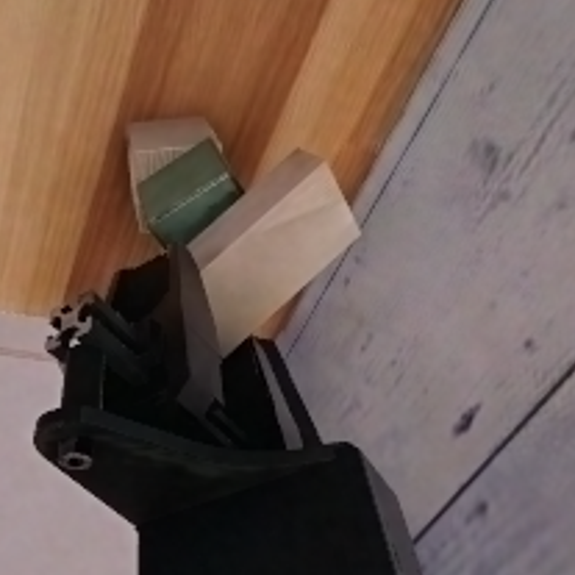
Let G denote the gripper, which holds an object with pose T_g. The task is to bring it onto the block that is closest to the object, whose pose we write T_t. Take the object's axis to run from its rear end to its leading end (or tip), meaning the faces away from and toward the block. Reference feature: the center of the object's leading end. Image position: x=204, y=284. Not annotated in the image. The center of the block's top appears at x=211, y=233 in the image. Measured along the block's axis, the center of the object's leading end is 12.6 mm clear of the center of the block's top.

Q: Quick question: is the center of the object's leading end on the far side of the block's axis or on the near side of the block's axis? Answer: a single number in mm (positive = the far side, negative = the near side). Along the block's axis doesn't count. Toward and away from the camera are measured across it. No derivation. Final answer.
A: 7.7

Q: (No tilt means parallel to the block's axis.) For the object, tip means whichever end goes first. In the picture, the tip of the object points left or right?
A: left
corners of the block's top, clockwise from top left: x=143, y=225, x=231, y=168, x=275, y=239, x=194, y=290
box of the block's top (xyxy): [143, 168, 275, 290]
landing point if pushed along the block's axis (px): x=195, y=262
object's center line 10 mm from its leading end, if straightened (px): x=211, y=304
